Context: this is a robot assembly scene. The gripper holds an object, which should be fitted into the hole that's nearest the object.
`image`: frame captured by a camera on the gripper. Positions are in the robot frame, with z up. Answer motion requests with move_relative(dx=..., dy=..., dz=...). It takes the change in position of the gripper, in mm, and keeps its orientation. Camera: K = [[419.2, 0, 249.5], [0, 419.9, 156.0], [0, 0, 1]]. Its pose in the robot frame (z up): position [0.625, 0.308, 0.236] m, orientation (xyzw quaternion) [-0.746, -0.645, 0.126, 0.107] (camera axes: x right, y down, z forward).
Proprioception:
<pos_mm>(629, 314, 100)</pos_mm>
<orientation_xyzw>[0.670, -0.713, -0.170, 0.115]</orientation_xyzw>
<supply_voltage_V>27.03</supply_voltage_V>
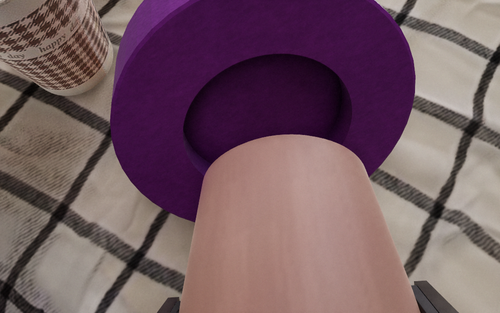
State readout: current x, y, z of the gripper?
(629, 314, 100)
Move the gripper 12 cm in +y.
move_relative(dx=0, dy=120, dz=0)
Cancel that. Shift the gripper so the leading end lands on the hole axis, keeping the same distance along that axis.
move_relative(dx=-7, dy=-1, dz=12)
